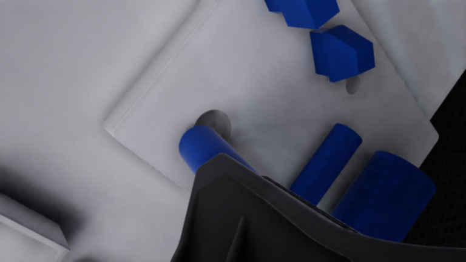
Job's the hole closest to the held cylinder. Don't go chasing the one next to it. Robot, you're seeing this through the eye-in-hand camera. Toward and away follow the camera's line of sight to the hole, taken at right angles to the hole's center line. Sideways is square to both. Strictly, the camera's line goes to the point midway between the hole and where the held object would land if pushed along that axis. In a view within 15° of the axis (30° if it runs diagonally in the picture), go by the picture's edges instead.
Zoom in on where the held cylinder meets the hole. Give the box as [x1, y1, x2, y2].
[120, 70, 260, 210]
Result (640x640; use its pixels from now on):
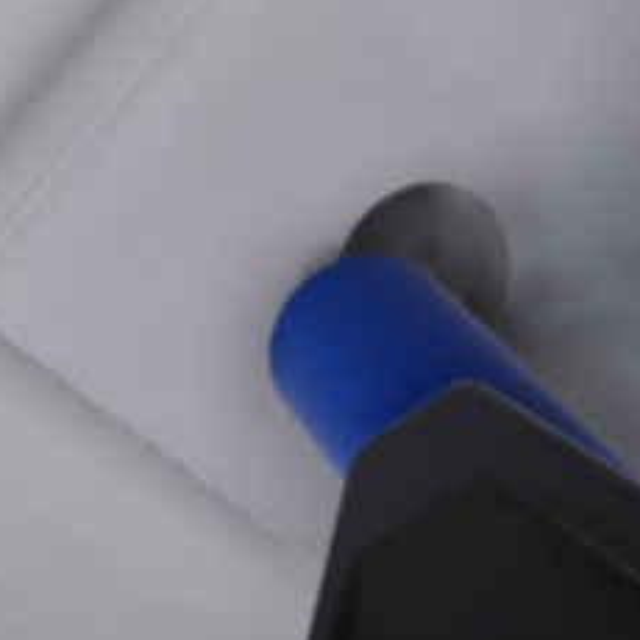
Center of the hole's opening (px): (425, 280)
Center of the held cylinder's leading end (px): (360, 342)
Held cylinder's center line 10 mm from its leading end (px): (403, 391)
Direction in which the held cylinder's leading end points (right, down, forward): [-0.39, -0.35, 0.85]
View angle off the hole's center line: 32.5°
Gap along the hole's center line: 3.7 mm
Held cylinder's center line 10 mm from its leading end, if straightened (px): (418, 378)
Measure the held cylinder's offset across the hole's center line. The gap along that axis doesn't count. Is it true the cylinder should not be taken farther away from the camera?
No
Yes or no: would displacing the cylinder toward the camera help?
No
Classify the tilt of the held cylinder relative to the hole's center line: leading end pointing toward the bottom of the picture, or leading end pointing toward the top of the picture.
Up
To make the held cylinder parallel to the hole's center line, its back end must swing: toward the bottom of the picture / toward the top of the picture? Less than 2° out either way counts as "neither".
Up
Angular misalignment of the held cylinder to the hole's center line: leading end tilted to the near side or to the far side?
Far side
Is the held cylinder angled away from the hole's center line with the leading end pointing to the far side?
Yes
